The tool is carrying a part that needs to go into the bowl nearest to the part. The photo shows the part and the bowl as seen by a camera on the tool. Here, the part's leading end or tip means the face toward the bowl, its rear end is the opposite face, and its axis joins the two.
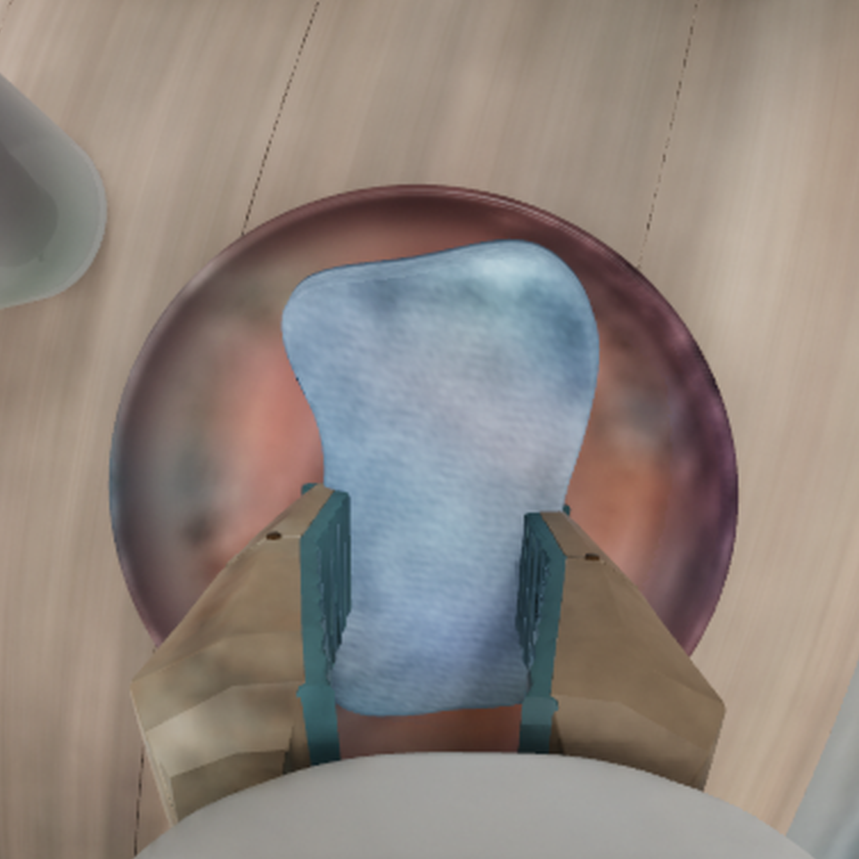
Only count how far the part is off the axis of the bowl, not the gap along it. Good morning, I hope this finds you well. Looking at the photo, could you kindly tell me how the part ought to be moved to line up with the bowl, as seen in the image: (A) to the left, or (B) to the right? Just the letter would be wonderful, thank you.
A
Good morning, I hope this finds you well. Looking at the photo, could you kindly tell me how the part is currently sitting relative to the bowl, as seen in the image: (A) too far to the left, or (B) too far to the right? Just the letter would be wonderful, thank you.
B
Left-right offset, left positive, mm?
-7.9 mm
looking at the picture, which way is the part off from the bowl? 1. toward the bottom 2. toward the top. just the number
2
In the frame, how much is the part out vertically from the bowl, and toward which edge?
17.6 mm, toward the top edge
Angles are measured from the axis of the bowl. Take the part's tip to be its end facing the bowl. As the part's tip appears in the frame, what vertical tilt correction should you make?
Tip tilted down
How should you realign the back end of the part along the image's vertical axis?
Tilt it up
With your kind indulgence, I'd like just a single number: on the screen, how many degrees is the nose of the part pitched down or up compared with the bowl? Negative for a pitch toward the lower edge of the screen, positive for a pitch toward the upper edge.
+12°
